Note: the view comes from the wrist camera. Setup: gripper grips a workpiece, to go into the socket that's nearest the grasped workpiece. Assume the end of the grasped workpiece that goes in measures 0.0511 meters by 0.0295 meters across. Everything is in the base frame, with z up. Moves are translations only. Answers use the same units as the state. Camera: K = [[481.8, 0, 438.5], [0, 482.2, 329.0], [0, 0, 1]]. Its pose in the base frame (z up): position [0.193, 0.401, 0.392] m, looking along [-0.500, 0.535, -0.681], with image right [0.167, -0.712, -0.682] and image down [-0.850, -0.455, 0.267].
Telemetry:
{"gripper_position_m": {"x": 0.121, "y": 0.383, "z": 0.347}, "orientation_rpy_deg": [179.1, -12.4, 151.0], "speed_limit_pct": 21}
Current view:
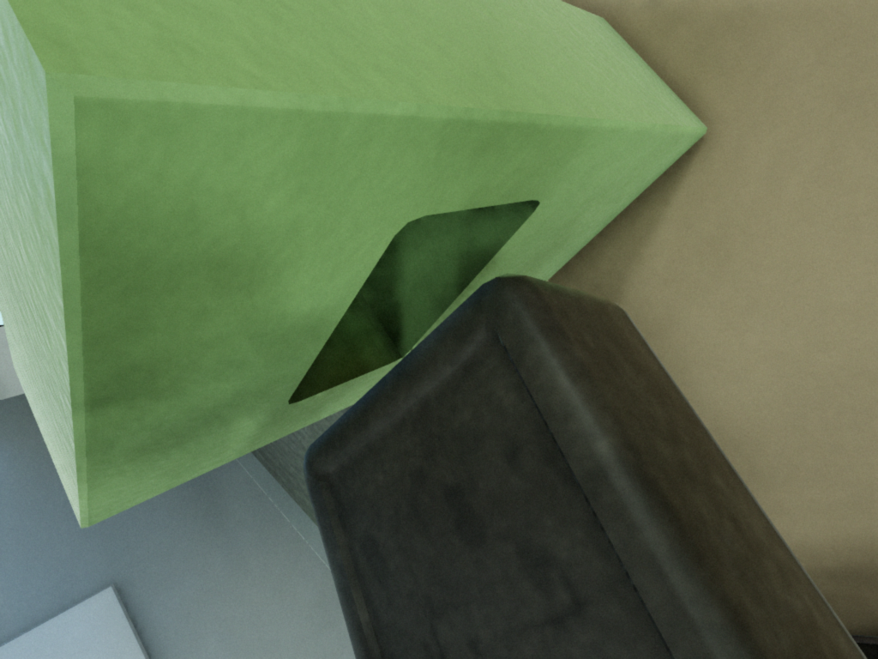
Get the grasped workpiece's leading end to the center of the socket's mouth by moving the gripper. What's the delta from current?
{"x": 0.003, "y": 0.015, "z": -0.004}
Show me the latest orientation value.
[179.1, -12.4, 151.0]
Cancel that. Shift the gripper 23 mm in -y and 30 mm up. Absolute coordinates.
{"x": 0.121, "y": 0.360, "z": 0.377}
